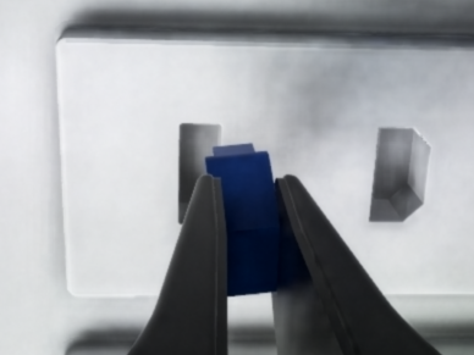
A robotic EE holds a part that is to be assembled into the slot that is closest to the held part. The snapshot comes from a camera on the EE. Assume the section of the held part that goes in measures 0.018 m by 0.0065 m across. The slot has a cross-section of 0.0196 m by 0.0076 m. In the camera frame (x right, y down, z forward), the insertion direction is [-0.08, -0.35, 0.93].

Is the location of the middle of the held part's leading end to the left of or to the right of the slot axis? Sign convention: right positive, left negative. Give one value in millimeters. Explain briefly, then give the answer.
Leading end at [237, 197], slot at [199, 175]
Gap along the axis ≈ 13.8 mm
Pushed straight in, it lands at [231, 168]
Its miss has a component of 32.7 px right
Scale that way ≈ 5.5 px/mm
Offset = 32.7 / 5.5 = 5.9 mm
Answer: 5.9
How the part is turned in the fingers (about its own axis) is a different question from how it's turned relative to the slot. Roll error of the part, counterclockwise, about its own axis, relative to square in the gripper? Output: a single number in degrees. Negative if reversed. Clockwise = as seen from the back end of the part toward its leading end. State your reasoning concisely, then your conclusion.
Across its leading end, its midline runs from [217, 199] to [256, 195]
Square in the fingers, that would run from [217, 196] to [256, 197]
So it's rolled about 7° counterclockwise
Answer: 7
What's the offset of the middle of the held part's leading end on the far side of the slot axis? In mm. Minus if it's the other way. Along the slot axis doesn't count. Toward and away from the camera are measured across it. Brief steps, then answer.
Leading end at [237, 197], slot at [199, 175]
Gap along the axis ≈ 13.8 mm
Pushed straight in, it lands at [231, 168]
Its miss has a component of 2.3 px to the near side
Scale that way ≈ 5.15 px/mm
Offset = 2.3 / 5.15 = 0.4 mm
Answer: -0.4
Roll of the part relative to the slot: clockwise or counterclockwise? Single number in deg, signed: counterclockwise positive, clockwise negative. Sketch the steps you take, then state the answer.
Across its leading end, its midline runs from [217, 199] to [256, 195]
Matched to the slot, that would run from [217, 197] to [256, 197]
So it's rolled about 7° counterclockwise
Answer: 7
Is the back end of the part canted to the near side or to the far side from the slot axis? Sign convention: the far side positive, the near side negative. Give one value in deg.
-2
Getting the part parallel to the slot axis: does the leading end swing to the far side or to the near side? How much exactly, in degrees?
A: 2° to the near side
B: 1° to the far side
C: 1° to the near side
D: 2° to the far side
A
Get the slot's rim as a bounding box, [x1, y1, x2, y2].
[178, 123, 222, 224]
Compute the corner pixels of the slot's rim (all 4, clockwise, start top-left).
[179, 123], [222, 123], [219, 224], [178, 224]
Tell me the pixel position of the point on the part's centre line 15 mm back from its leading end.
[244, 231]
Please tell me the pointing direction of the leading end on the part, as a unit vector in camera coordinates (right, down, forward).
[-0.08, -0.31, 0.95]
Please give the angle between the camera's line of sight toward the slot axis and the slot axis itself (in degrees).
20°
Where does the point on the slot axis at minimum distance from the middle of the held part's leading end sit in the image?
[201, 204]
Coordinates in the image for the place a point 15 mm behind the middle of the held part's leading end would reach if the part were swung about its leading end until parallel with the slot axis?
[244, 235]
